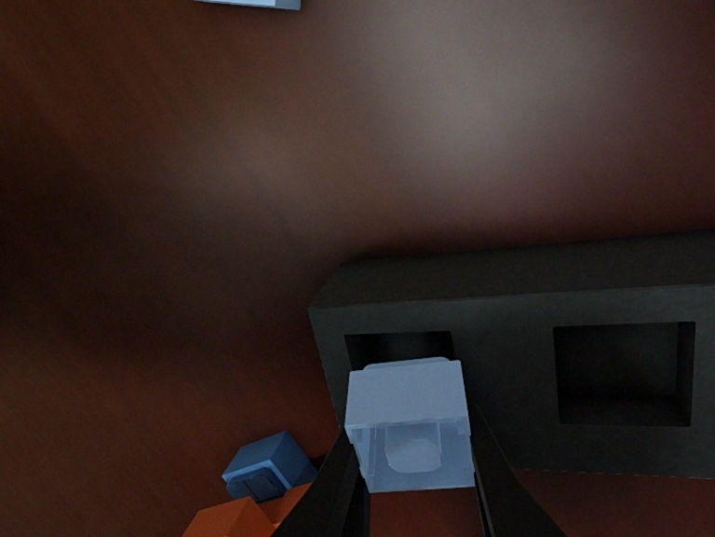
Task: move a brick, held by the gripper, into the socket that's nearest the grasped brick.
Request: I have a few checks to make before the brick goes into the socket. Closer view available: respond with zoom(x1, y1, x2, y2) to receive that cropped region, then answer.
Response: zoom(320, 230, 600, 510)
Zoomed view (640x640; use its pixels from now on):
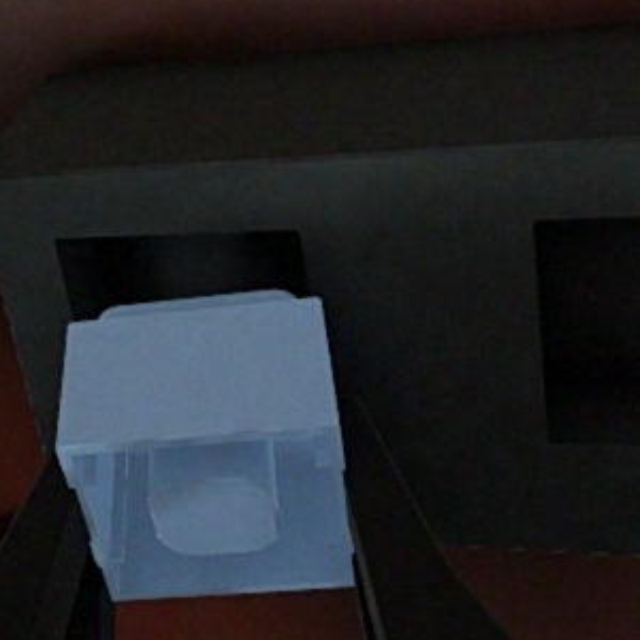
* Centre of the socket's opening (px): [192, 339]
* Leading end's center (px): [209, 363]
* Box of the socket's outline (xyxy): [53, 229, 331, 438]
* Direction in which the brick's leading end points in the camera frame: [0.06, -0.58, 0.81]
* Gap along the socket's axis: 4.6 mm
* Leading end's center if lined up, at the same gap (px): [186, 359]
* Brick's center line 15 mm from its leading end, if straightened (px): [187, 437]
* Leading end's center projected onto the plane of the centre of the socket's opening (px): [214, 343]

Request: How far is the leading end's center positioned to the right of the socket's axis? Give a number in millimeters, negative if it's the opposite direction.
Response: 3.1

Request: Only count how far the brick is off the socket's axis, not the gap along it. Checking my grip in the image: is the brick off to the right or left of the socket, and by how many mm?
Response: Right, 3.1 mm

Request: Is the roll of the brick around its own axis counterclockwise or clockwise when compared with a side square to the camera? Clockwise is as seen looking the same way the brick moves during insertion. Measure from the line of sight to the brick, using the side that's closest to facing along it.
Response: Counterclockwise

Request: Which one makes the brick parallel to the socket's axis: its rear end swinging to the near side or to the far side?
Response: Near side

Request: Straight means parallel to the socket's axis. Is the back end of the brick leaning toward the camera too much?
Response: No

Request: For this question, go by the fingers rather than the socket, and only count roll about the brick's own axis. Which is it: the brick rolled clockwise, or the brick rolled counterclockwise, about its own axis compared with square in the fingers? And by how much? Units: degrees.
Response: Counterclockwise, 1°

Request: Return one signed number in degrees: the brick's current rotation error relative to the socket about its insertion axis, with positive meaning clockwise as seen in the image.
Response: 2
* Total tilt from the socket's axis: 16°
